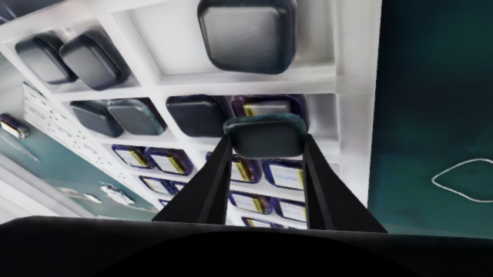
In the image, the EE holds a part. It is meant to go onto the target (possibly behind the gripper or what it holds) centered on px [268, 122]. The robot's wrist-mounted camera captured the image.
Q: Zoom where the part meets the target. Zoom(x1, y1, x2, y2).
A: zoom(200, 70, 320, 190)
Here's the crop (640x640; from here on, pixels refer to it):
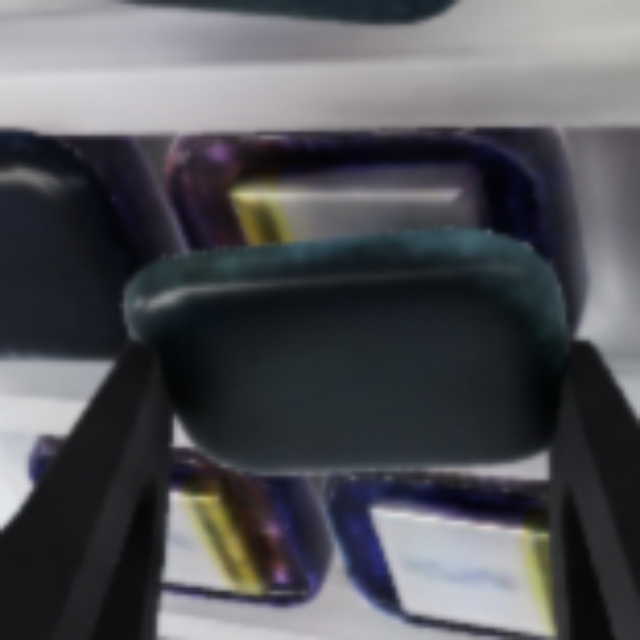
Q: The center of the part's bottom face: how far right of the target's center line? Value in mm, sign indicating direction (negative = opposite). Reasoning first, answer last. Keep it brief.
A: Leading end at [353, 359], target at [367, 278]
Gap along the axis ≈ 12.6 mm
Pushed straight on, it lands at [385, 282]
Its miss has a component of 17.7 px right
Scale that way ≈ 8.65 px/mm
Offset = 17.7 / 8.65 = 2.0 mm
=> 2.0
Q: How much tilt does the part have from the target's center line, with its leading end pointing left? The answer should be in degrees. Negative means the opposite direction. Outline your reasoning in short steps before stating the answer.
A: Leading end at [353, 359]
10 mm back along its center line: [344, 433]
If it were straight, that would be at [325, 426]
The difference has a component of 21.1 px right
At about 9.55 px/mm, that's 21.1 / 9.55 = 2.2 mm
Its rear end leans asin(2.2 / 10) = 13° that way, so its leading end points left
=> 13
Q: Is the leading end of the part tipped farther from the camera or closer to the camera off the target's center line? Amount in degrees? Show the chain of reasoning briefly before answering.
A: If it were straight, the part would be seen about 50° from end-on
It's seen about 52° from end-on
Its rear end leans 52 - 50 = 2° farther from the camera, so its leading end points closer to the camera
=> Closer, 2 degrees
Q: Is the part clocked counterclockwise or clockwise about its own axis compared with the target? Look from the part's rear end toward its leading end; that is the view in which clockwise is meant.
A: Clockwise
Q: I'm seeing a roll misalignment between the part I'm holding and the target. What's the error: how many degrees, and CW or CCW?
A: 3° CW
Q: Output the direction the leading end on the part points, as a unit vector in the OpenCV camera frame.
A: [0.13, -0.79, 0.60]
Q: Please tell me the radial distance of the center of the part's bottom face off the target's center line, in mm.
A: 2.1 mm
